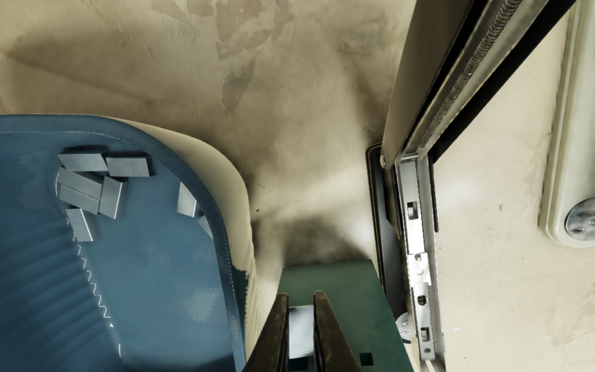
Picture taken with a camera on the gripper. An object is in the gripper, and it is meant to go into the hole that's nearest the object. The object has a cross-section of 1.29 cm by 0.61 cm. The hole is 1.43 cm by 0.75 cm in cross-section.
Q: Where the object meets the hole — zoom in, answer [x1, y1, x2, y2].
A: [260, 272, 360, 372]
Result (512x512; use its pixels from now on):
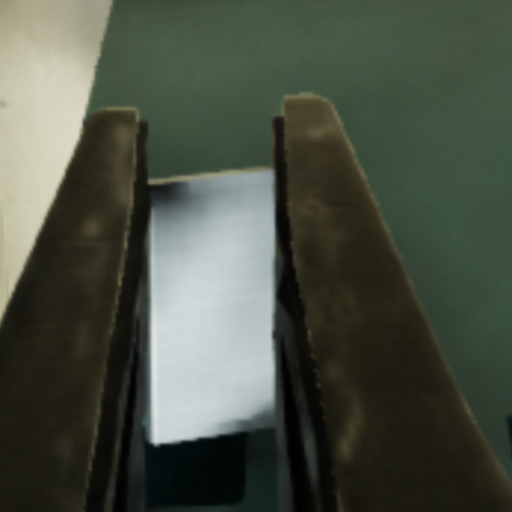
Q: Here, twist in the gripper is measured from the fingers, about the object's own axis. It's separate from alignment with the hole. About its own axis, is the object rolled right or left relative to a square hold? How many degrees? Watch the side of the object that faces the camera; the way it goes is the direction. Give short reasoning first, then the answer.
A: Across its leading end, its midline runs from [143, 411] to [286, 390]
Square in the fingers, that would run from [143, 400] to [287, 401]
So it's rolled about 9° right
=> Right, 9°
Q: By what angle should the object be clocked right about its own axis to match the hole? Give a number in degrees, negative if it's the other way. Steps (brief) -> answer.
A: Across its leading end, its midline runs from [143, 411] to [286, 390]
Matched to the hole, that would run from [144, 394] to [288, 407]
So it's rolled about 14° right
=> -14
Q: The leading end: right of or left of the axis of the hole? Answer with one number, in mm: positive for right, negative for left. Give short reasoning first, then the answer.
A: Leading end at [215, 400], hole at [166, 460]
Gap along the axis ≈ 3.1 mm
Pushed straight in, it lands at [221, 427]
Its miss has a component of 62.3 px right
Scale that way ≈ 11.52 px/mm
Offset = 62.3 / 11.52 = 5.4 mm
=> 5.4
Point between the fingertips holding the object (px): [213, 182]
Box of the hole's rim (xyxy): [80, 414, 248, 510]
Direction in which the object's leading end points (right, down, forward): [0.01, 0.97, 0.24]
